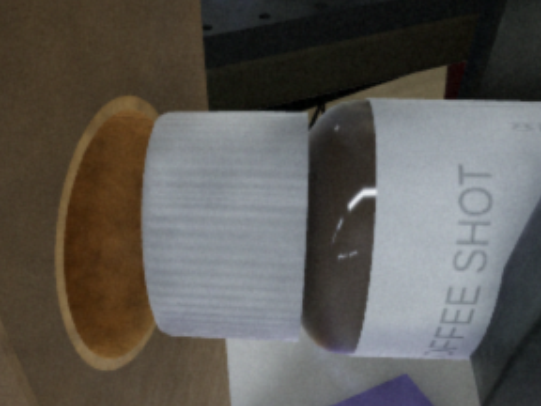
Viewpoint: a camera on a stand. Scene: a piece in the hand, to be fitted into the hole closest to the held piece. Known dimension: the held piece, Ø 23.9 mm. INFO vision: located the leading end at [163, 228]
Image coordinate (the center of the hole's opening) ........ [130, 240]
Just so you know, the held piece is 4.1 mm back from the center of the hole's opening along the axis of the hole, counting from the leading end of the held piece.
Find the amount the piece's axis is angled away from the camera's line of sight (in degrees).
79°
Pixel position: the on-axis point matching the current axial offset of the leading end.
[167, 246]
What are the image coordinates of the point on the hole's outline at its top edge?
[144, 113]
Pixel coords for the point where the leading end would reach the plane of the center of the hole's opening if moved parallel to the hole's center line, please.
[125, 222]
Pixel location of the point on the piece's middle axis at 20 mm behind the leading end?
[368, 233]
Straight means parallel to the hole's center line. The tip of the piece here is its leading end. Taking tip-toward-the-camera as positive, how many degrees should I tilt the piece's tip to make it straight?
-11 degrees
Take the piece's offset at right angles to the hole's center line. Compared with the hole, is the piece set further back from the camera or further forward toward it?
Further forward
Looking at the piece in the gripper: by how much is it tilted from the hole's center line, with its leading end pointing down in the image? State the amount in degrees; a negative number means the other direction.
7
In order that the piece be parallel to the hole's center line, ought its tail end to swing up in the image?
No
